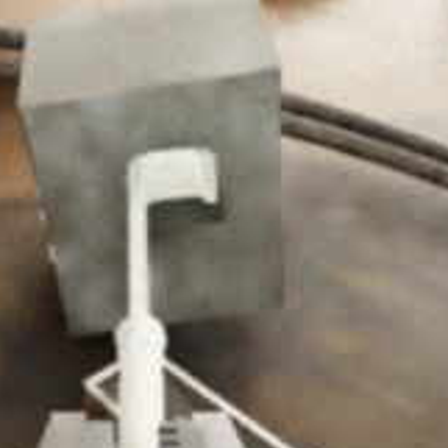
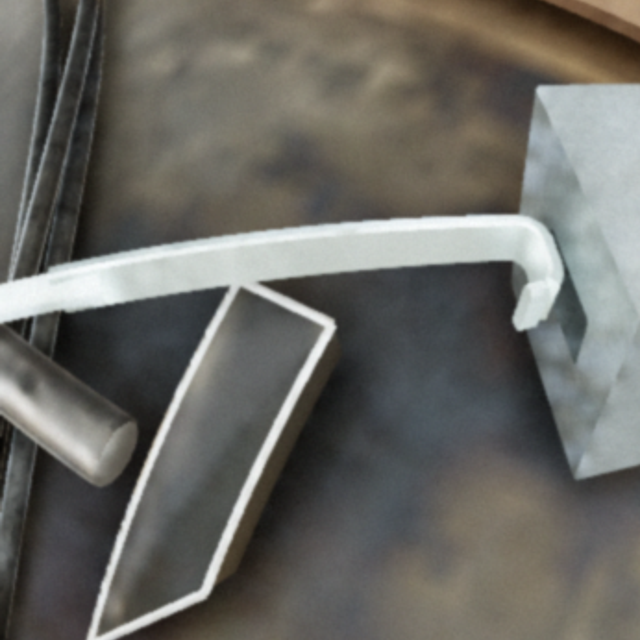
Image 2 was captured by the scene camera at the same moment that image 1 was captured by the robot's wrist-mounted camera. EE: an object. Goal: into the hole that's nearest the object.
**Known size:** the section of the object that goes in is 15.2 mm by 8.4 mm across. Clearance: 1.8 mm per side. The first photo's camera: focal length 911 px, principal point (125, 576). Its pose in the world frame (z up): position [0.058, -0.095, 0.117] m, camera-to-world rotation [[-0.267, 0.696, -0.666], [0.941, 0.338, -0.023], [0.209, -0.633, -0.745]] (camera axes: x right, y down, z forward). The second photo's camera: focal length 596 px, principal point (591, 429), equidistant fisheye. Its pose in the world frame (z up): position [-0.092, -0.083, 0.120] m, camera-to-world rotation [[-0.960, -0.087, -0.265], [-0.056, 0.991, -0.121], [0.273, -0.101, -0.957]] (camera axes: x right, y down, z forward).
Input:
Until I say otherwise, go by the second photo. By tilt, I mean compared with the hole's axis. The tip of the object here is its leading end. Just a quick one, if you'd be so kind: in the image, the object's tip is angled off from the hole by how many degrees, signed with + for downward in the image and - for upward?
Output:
+5°
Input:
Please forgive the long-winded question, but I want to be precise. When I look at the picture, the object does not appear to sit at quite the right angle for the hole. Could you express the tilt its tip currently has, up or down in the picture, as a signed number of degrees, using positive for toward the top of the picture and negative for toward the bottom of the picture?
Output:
-5°
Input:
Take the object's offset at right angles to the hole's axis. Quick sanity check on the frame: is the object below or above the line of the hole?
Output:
Above
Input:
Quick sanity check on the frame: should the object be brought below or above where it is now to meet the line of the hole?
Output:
Below
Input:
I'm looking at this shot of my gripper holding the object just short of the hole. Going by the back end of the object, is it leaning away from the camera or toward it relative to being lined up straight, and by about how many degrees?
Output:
Toward the camera, 7°
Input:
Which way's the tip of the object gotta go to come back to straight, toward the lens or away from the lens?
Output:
Toward
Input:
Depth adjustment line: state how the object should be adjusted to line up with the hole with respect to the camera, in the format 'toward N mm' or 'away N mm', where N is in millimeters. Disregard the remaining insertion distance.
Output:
away 5.0 mm
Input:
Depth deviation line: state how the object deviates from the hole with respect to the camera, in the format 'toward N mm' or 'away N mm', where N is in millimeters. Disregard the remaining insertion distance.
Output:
toward 5.0 mm
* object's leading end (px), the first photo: (172, 172)
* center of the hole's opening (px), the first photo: (176, 198)
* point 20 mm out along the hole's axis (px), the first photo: (182, 255)
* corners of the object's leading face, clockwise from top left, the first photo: (136, 152), (203, 144), (206, 191), (141, 199)
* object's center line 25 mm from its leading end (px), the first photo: (177, 223)
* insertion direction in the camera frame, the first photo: [-0.02, -0.76, 0.64]
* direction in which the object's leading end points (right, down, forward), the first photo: [0.00, -0.66, 0.75]
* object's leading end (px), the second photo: (551, 269)
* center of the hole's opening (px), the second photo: (563, 295)
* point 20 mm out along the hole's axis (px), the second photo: (433, 317)
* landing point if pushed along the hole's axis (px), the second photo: (568, 267)
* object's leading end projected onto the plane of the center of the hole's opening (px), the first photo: (171, 165)
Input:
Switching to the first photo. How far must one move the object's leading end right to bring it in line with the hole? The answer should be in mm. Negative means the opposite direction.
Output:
0.2
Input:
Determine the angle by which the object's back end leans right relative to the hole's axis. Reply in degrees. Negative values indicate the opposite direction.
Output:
0
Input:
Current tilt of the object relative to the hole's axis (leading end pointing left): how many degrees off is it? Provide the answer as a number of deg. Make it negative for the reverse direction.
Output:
0
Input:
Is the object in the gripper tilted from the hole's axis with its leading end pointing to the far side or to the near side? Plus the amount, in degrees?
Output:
8° to the far side
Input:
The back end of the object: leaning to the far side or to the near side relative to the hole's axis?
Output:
near side
